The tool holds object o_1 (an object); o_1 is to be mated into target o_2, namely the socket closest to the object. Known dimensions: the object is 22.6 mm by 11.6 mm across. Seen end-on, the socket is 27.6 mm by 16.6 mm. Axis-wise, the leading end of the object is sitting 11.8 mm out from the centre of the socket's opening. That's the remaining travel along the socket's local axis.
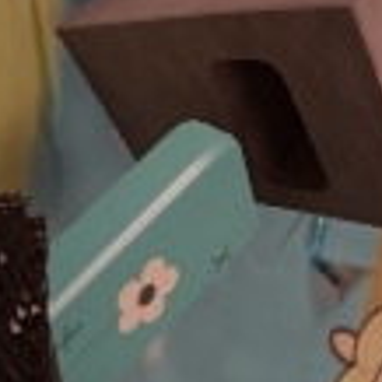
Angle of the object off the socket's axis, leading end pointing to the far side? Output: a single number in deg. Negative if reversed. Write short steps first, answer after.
If it were straight, the object would be seen about 60° from end-on
It's seen about 62° from end-on
Its back end leans 62 - 60 = 2° to the far side, so its leading end points to the near side
So: -2
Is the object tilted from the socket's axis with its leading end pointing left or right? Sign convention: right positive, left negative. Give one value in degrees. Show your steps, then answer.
Leading end at (228, 171)
30 mm back along its center line: (102, 297)
If it were straight, that would be at (107, 299)
The difference has a component of 5.5 px left
At about 6.7 px/mm, that's 5.5 / 6.7 = 0.8 mm
Its back end leans asin(0.8 / 30) = 2° that way, so its leading end points right
So: 2
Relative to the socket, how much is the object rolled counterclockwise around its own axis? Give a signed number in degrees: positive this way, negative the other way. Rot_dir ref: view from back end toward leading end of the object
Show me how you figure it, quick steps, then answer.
Across its leading end, its midline runs from (204, 160) to (254, 182)
Matched to the socket, that would run from (207, 167) to (251, 175)
So it's rolled about 16° clockwise
So: -16
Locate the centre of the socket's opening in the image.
(269, 127)
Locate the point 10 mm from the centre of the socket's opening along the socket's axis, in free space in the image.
(235, 163)
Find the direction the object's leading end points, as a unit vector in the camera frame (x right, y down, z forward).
[0.68, -0.70, 0.23]
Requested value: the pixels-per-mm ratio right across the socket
5.9
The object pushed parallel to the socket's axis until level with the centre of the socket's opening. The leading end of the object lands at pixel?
(269, 128)
